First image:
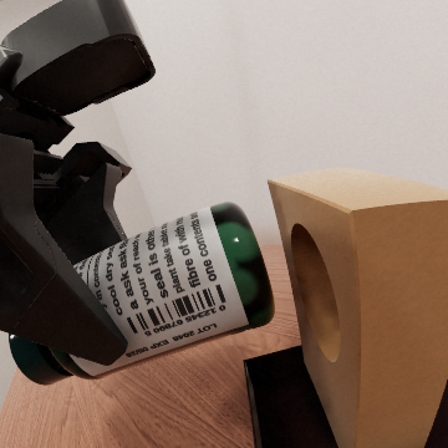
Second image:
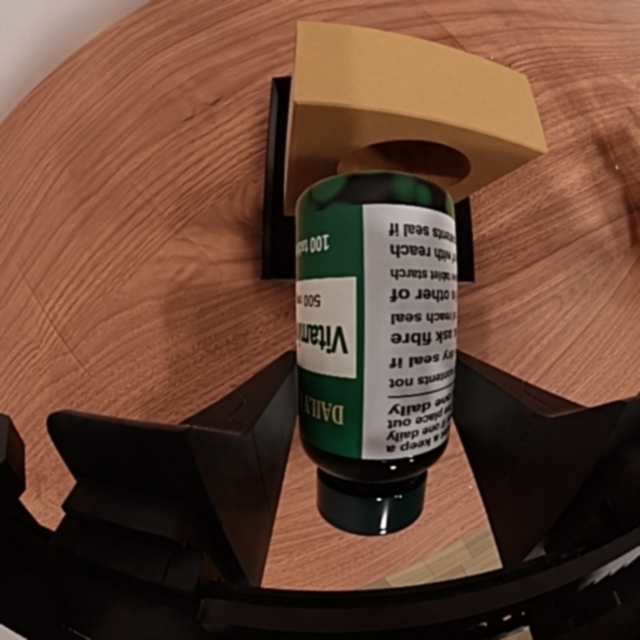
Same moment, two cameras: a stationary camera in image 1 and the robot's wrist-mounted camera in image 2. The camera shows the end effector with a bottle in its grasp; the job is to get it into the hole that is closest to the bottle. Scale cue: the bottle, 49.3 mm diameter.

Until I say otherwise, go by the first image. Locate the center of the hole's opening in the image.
x=313, y=292

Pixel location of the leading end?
x=258, y=259

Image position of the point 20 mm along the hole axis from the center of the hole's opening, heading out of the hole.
x=259, y=307

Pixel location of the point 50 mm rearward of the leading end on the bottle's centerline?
x=137, y=301

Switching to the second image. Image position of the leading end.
x=374, y=194

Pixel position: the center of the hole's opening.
x=404, y=171

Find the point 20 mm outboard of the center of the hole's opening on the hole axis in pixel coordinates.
x=407, y=222

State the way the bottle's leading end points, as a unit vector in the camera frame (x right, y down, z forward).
[-0.01, -1.00, -0.06]

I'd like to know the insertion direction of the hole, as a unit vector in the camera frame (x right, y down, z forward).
[0.00, -1.00, -0.03]

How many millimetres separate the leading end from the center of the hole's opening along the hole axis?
15 mm

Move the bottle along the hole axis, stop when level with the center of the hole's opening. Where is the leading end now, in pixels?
x=372, y=153

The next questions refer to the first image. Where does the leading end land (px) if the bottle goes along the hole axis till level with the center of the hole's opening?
x=295, y=249

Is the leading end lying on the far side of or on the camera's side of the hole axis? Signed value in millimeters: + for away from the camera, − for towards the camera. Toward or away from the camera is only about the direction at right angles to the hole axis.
+10

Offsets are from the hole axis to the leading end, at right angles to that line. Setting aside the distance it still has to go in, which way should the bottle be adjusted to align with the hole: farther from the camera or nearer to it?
Nearer

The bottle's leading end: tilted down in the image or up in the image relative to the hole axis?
up

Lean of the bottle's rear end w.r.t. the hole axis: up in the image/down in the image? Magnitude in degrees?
down, 1.7 degrees

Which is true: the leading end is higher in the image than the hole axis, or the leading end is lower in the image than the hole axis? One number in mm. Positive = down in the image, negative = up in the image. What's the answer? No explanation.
-17

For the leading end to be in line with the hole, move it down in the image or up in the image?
down

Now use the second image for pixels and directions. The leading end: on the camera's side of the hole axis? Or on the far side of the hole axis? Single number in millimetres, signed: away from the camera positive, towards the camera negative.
-16

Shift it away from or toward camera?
Away
